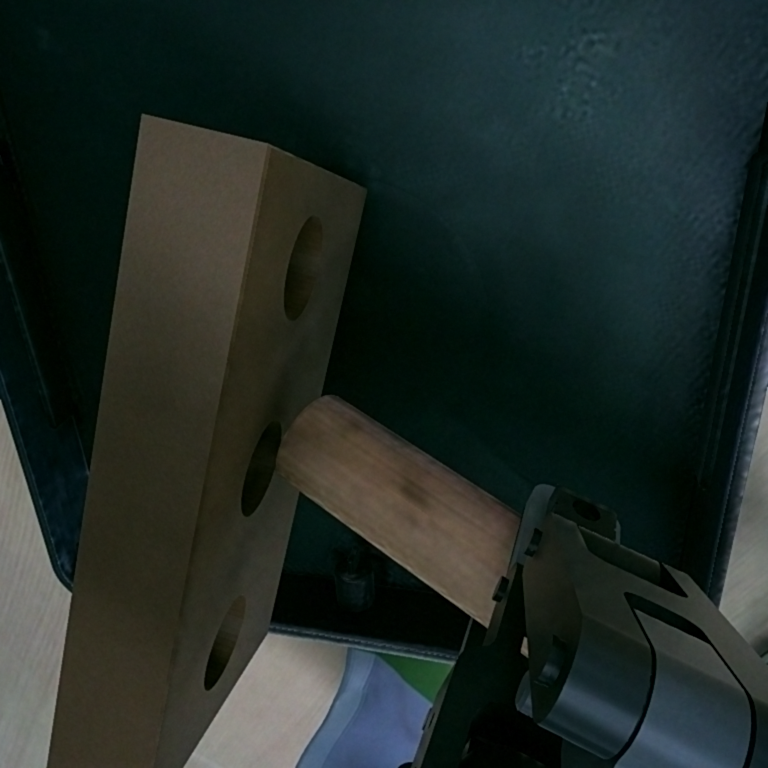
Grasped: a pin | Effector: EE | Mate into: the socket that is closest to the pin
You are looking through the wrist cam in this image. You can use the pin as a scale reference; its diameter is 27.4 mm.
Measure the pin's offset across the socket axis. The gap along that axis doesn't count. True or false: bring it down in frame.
True
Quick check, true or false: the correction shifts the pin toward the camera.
False
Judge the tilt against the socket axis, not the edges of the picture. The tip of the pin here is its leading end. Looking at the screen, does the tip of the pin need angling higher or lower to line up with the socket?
Lower
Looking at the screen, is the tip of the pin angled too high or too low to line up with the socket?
Too high
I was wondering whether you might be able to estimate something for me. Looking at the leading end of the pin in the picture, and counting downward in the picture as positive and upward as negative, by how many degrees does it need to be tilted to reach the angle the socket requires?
+16.9°
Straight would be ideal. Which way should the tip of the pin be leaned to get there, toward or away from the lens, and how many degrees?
Toward the lens, 12.8°
